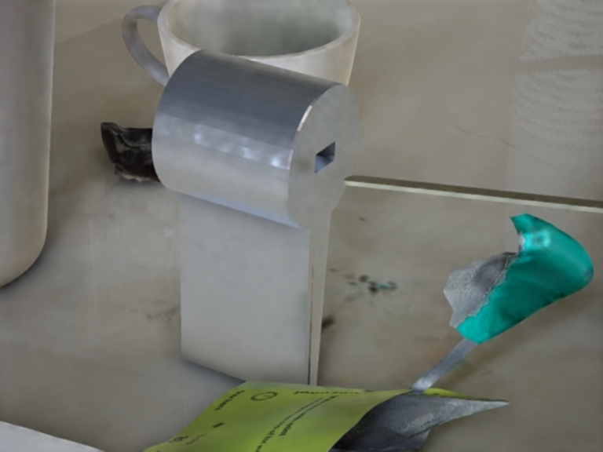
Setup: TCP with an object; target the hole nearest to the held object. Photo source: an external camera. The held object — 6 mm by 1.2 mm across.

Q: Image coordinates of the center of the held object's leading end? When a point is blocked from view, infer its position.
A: [346, 179]
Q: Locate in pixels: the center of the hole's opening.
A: [325, 157]
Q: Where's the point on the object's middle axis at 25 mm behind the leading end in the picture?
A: [438, 189]
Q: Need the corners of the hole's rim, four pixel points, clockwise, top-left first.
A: [315, 154], [335, 140], [334, 159], [314, 174]
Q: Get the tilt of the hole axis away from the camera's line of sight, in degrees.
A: 65
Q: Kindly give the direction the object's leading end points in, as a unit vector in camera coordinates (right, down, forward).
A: [-0.85, -0.11, 0.51]
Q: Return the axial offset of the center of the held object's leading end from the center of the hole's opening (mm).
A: 6
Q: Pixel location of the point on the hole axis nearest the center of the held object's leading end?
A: [345, 163]
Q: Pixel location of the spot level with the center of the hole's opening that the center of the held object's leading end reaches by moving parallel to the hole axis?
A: [326, 173]
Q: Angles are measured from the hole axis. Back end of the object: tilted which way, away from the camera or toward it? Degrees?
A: Toward the camera, 6°
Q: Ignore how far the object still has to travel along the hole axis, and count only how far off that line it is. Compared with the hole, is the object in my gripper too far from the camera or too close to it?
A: It's too far from the camera.
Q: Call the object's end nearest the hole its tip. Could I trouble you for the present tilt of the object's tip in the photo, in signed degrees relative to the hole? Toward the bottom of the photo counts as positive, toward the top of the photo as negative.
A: +8°
